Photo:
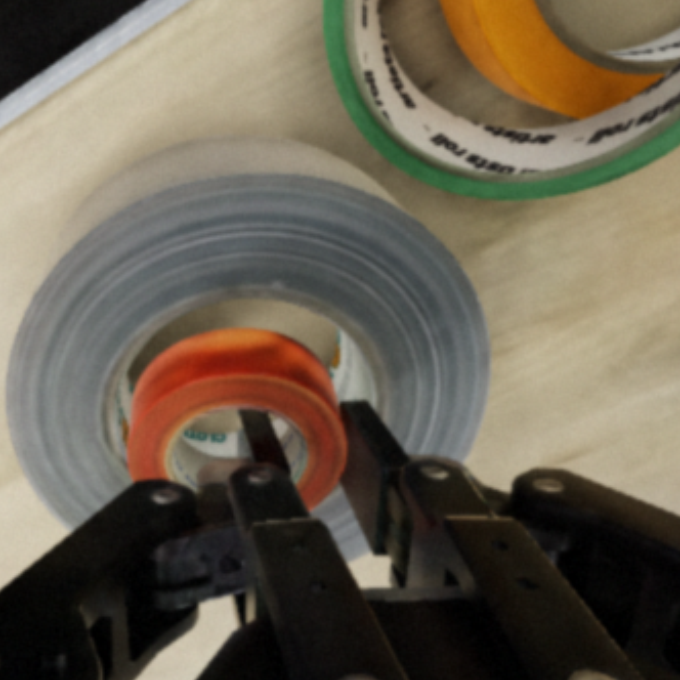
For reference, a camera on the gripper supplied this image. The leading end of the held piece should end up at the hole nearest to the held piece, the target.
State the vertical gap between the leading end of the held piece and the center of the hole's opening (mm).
12.1 mm

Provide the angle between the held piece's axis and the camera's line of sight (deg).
39 degrees

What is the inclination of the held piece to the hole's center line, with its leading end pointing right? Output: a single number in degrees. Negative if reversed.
1

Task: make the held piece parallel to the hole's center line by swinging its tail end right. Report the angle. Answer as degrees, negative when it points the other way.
1

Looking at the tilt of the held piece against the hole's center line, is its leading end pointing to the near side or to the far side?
Near side

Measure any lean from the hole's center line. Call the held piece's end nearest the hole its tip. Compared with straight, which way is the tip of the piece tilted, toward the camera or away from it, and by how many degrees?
Toward the camera, 5°

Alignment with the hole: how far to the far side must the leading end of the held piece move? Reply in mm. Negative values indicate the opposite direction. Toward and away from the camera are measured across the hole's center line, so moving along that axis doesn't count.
11.0

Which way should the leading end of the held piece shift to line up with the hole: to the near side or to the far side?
Far side

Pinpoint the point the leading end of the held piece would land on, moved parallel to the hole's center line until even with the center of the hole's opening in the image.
[229, 388]

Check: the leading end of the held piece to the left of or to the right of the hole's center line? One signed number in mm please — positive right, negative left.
-2.6

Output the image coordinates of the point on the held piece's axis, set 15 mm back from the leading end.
[237, 450]

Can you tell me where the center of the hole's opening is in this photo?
[243, 418]

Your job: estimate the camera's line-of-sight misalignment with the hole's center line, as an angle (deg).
35 degrees

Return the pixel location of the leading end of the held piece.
[232, 412]

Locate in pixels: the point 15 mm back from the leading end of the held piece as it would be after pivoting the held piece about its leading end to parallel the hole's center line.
[238, 445]
